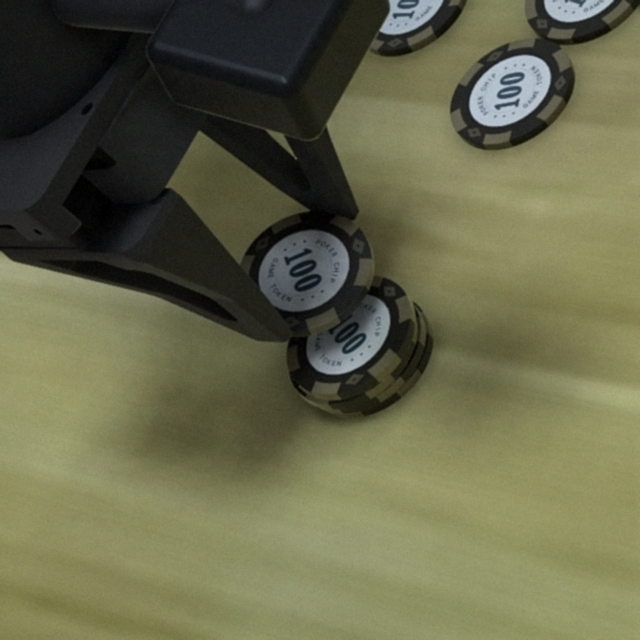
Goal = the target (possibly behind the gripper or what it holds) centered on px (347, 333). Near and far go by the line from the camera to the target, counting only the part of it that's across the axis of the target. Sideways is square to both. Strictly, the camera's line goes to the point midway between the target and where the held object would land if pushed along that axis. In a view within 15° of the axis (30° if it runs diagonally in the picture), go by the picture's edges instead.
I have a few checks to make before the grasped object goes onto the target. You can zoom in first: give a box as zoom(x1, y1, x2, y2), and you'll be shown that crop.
zoom(130, 110, 480, 460)
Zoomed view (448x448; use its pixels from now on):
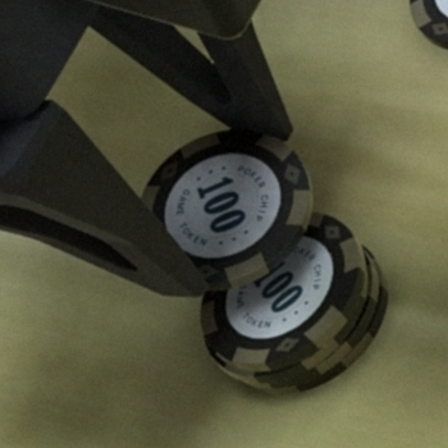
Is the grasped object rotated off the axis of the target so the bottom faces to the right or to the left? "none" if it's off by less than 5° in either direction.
left
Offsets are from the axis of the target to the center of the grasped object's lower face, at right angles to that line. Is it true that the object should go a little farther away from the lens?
No
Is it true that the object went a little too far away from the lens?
Yes
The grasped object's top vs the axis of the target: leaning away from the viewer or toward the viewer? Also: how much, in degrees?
toward, 12°
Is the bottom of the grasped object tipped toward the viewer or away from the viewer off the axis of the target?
away
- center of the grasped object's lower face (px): [226, 212]
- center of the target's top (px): [278, 286]
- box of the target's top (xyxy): [200, 211, 358, 364]
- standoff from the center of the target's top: 11.6 mm
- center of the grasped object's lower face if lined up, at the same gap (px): [253, 257]
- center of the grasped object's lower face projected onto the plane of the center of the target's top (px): [251, 241]
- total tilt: 14°
